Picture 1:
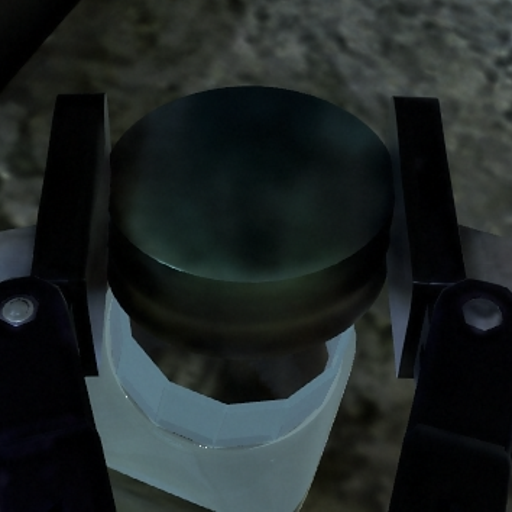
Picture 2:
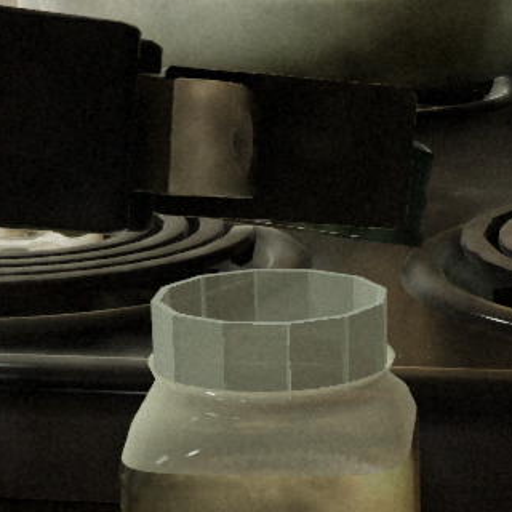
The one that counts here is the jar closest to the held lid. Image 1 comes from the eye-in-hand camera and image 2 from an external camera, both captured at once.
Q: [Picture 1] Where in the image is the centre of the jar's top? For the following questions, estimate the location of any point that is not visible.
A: (236, 302)
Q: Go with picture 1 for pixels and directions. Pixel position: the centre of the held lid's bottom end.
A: (247, 249)
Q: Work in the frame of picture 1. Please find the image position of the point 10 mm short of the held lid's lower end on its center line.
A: (248, 201)
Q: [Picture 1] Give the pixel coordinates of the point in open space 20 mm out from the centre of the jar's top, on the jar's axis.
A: (259, 232)
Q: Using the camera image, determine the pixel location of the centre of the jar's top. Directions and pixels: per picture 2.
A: (270, 294)
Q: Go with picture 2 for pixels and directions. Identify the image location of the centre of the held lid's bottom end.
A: (286, 228)
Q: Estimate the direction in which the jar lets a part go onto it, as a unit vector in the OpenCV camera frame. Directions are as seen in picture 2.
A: [0.01, 0.95, 0.32]
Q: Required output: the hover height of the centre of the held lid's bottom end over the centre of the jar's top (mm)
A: 10.8
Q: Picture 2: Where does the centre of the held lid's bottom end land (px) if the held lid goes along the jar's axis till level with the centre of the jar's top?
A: (287, 293)
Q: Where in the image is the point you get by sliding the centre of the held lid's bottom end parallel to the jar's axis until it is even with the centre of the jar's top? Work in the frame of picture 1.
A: (235, 286)
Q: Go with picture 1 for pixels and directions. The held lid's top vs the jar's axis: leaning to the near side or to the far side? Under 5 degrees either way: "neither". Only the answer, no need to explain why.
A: far side
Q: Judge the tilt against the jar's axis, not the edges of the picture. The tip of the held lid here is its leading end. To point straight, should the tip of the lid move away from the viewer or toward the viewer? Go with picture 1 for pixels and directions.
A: away
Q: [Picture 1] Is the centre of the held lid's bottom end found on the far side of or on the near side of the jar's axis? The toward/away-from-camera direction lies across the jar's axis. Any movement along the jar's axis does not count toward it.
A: far side
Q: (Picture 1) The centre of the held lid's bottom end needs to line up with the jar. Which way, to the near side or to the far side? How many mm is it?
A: 2.9 mm to the near side
